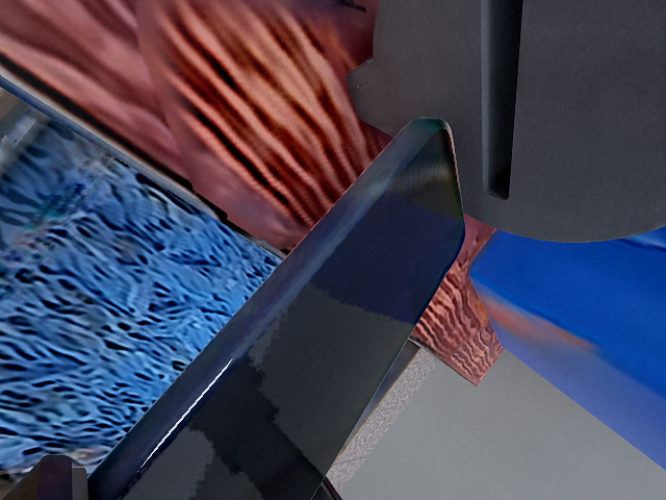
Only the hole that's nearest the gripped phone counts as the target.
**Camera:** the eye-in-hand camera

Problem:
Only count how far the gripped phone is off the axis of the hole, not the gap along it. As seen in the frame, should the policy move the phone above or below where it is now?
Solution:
Above
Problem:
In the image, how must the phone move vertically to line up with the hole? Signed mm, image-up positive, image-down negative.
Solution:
+6 mm
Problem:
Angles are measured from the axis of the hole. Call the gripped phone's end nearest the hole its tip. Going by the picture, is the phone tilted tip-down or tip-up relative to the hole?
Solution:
tip-up
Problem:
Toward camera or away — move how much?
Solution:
20 mm toward the camera.
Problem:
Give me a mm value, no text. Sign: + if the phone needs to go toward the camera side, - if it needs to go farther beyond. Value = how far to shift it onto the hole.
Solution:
20
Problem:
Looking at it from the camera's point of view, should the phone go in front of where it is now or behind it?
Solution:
front
